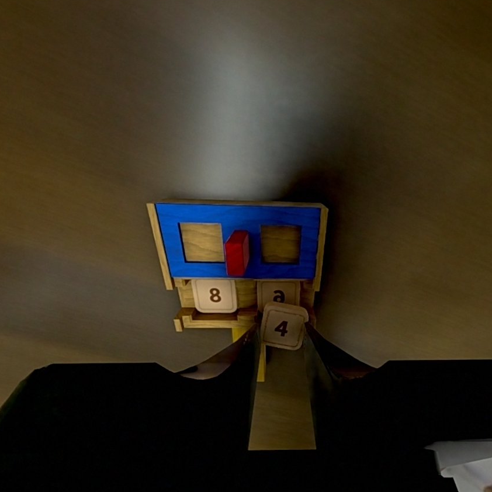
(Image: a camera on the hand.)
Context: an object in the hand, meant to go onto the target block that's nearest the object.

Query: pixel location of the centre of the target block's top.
x=278, y=297

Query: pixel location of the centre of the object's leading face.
x=283, y=323

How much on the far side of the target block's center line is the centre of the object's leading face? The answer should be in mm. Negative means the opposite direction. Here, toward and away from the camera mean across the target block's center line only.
14.1

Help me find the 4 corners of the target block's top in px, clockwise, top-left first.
x=256, y=277, x=301, y=277, x=298, y=315, x=257, y=314

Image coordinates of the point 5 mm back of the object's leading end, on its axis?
x=283, y=326

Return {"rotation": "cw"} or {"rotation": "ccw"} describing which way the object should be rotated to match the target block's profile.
{"rotation": "ccw"}

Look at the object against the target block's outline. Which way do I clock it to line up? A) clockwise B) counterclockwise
B

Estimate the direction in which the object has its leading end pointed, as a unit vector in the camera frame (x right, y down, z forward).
[-0.02, -0.31, 0.95]

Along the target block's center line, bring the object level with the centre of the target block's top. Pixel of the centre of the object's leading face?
x=282, y=314

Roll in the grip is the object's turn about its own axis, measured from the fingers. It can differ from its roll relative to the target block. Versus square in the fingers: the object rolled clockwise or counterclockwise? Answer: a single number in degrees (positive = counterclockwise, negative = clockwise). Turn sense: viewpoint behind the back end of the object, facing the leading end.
-13

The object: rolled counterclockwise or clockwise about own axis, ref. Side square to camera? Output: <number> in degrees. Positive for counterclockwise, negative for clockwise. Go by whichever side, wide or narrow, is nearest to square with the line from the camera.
-12

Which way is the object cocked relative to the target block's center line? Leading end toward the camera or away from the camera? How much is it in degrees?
away, 10 degrees

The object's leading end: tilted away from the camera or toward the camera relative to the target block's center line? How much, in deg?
away, 10 degrees
